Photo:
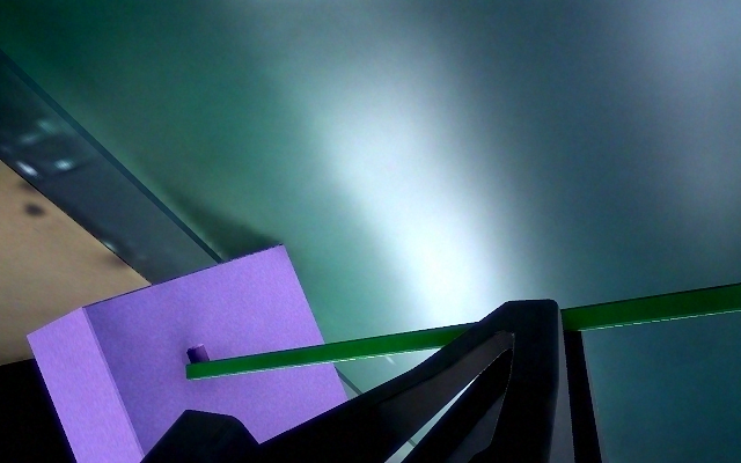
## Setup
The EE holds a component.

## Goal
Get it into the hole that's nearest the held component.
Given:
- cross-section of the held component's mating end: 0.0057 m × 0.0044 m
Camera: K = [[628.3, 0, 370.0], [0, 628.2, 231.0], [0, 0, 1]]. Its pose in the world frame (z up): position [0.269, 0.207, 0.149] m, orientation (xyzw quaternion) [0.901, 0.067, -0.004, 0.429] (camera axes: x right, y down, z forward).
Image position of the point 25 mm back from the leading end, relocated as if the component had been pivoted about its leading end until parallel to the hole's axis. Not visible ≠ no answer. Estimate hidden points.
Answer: [236, 355]
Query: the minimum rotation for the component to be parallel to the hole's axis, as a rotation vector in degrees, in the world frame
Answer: [-5, 5, 4]
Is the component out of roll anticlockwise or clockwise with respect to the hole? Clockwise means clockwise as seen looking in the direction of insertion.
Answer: Clockwise
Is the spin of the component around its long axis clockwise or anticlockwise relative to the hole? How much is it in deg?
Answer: 19° clockwise
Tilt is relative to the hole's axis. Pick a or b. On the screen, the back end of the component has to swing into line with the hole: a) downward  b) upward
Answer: b
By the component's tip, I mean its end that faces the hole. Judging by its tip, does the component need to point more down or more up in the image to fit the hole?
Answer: down
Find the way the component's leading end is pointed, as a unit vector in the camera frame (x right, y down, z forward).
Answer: [-0.81, 0.21, 0.54]
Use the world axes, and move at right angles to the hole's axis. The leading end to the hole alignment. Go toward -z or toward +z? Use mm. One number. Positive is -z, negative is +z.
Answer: +8.2
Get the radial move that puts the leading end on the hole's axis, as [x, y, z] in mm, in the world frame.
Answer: [3.0, -3.0, -8.2]
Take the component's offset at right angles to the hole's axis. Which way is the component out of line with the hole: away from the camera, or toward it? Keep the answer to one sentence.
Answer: It is out of line toward the camera.
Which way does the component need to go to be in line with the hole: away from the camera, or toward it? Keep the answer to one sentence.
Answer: It needs to go away from the camera.
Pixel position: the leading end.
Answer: [190, 371]
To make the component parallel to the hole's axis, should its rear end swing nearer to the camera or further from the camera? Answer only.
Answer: Further
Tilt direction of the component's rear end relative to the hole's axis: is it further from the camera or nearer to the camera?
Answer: Nearer
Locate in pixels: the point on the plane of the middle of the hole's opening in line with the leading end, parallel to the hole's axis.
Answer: [185, 373]
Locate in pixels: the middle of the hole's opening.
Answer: [199, 358]
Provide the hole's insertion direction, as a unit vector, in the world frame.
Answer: [-0.71, -0.70, 0.00]
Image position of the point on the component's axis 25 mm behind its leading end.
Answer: [237, 365]
